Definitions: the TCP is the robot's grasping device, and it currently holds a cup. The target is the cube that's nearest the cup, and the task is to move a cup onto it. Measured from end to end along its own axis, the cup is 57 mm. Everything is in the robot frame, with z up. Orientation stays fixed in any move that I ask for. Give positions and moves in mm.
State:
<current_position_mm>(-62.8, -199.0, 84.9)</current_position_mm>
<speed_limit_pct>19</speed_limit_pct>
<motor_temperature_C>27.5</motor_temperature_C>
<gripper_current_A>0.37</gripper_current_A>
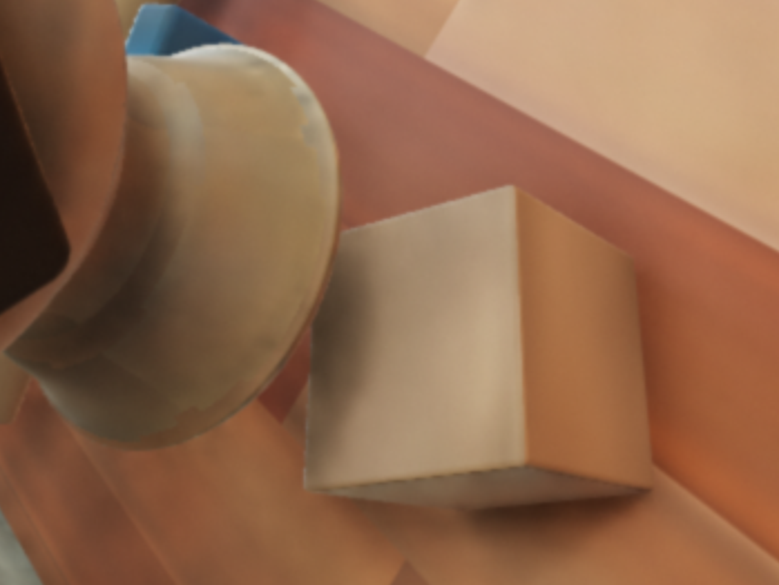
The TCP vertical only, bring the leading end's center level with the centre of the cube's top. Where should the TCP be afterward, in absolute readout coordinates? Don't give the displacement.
(-62.8, -199.0, 65.0)

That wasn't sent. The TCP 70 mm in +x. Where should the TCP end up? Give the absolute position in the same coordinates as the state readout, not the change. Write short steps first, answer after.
Now at (-62.8, -199.0, 84.9)
Move by (70.0, 0.0, 0.0)
x: -62.8 + 70.0 = 7.2
y: -199.0 + 0.0 = -199.0
z: 84.9 + 0.0 = 84.9
Answer: (7.2, -199.0, 84.9)
